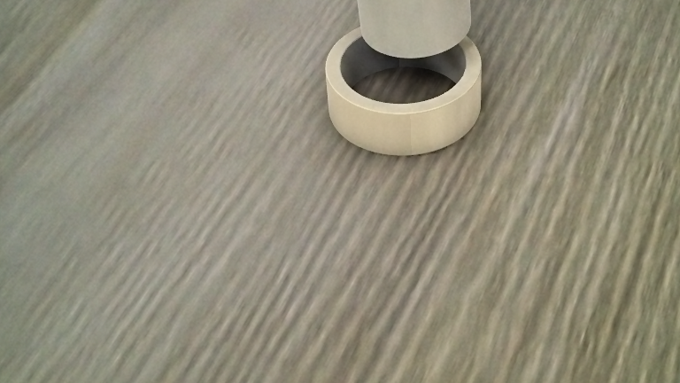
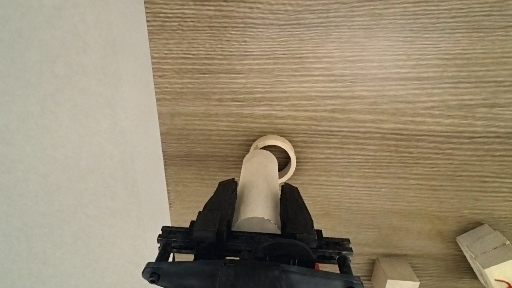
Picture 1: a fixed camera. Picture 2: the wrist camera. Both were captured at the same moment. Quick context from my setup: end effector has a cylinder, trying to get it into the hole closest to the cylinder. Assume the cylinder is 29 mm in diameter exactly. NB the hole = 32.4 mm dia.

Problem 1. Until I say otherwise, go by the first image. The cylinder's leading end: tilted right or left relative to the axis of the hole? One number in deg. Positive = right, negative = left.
3
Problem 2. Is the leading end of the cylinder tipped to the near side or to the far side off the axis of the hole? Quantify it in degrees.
1° to the near side
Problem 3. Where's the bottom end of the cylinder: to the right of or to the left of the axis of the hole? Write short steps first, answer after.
Leading end at (415, 24), hole at (402, 62)
Gap along the axis ≈ 5.4 mm
Pushed straight in, it lands at (416, 41)
Its miss has a component of 14.1 px right
Scale that way ≈ 3.8 px/mm
Offset = 14.1 / 3.8 = 3.7 mm
Answer: Right
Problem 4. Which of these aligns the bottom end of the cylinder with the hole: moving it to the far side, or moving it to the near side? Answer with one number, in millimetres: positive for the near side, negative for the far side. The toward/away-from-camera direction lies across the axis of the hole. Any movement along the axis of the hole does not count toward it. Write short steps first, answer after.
The first image: leading end at (415, 24), hole at (402, 62)
The second image: leading end at (260, 165), hole at (271, 163)
Let g be the gap along the axis, d the offset away from the first image's camera, and s the offset to the right in the first image
s ≈ 3.7 mm
In the first image it looks 9.7 mm out along the axis: 0.79 g + 0.62 d = 9.7
In the second image it looks -9.7 mm across the axis (right is positive): -0.94 d - 0.35 s = -9.7
Solving: g = 5.3 mm, d = 8.9 mm
Answer: 8.9
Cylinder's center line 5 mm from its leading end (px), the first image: (414, 9)
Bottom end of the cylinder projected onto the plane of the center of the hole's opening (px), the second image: (260, 162)
